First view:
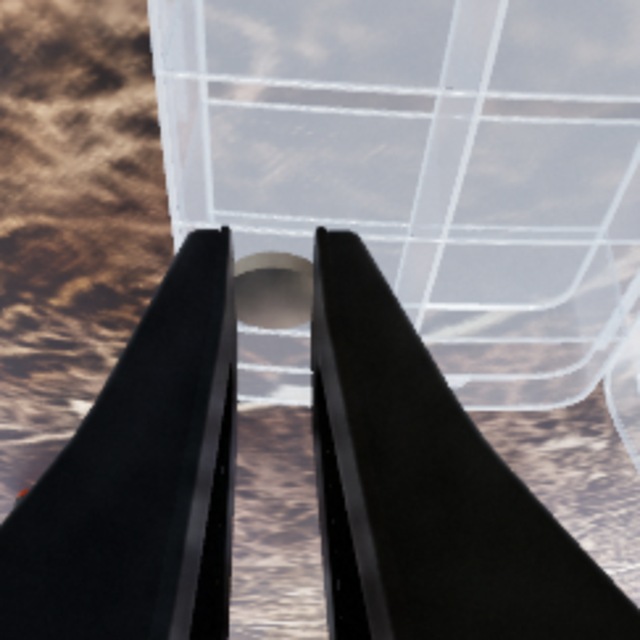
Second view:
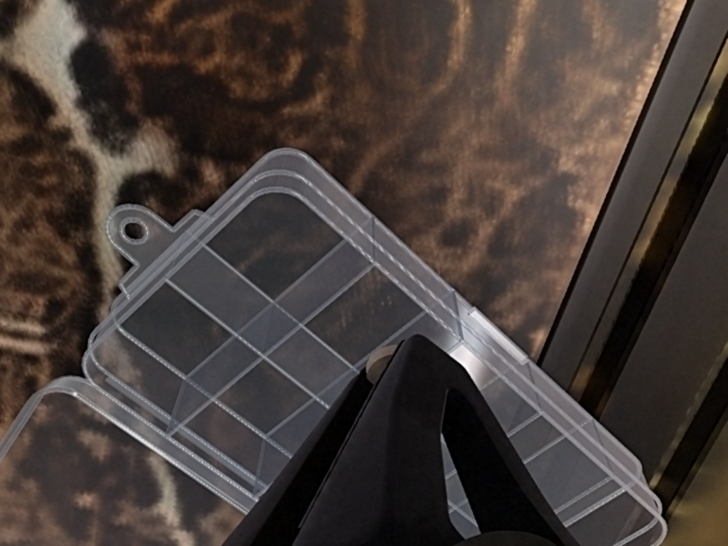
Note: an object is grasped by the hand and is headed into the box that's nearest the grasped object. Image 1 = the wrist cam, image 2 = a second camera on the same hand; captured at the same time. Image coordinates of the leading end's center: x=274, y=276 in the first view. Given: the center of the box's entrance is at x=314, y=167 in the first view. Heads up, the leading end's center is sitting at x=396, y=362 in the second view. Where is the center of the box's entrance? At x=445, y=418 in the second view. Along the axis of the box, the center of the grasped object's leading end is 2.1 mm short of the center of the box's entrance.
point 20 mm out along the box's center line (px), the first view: x=302, y=335
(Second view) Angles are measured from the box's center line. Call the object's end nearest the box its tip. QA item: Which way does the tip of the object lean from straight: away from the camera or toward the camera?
The tip leans 8° toward the camera.
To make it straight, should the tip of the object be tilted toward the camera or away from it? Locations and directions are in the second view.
The tip should be tilted 8° away from the camera.
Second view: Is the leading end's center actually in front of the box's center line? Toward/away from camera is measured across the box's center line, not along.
yes
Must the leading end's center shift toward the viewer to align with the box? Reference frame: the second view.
no
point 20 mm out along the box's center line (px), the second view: x=453, y=489
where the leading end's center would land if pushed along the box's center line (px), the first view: x=275, y=262
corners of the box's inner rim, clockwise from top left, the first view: x=163, y=75, x=477, y=96, x=440, y=239, x=178, y=221
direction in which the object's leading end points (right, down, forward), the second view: [-0.04, -0.63, 0.78]
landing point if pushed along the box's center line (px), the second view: x=396, y=356
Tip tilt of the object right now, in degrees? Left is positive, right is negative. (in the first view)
+3°
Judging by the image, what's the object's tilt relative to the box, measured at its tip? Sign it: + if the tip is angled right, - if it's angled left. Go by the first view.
-3°
